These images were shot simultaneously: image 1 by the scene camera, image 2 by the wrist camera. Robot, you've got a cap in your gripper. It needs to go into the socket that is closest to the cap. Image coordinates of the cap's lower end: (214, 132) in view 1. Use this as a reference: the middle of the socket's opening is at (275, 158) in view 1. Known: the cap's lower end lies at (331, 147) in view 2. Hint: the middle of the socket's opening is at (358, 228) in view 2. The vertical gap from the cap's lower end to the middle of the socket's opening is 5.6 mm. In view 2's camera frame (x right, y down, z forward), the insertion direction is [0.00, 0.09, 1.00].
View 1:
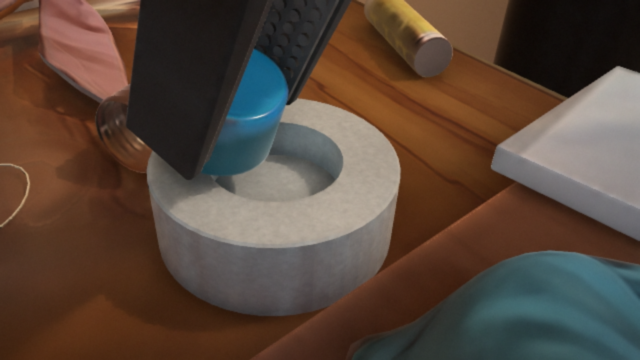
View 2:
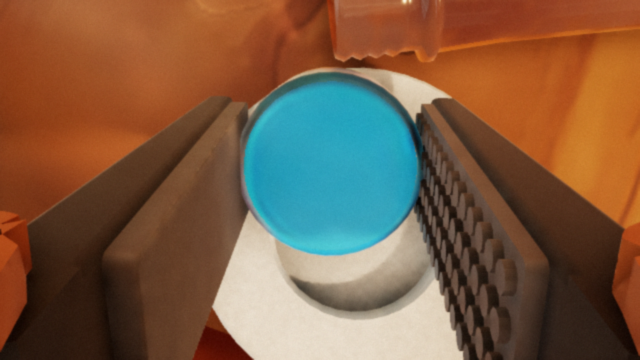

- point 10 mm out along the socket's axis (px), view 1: (275, 127)
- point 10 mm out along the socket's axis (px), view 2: (362, 228)
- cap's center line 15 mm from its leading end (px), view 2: (330, 162)
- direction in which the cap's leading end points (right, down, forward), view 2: [0.03, -0.23, 0.97]
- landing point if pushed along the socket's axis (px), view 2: (330, 151)
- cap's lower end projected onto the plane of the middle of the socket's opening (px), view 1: (215, 148)

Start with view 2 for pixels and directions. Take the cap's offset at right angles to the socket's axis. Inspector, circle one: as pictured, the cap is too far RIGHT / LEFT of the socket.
Left

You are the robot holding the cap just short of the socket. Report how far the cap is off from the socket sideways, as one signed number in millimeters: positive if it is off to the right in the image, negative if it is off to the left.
-5.8 mm

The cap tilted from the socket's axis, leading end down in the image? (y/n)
no

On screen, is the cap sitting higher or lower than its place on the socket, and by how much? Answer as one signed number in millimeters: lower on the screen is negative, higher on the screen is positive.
+16.5 mm

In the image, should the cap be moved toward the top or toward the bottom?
Bottom

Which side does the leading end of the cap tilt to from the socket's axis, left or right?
right

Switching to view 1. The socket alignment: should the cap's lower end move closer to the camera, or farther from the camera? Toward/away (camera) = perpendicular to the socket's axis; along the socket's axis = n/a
closer

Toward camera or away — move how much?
5.7 mm toward the camera.
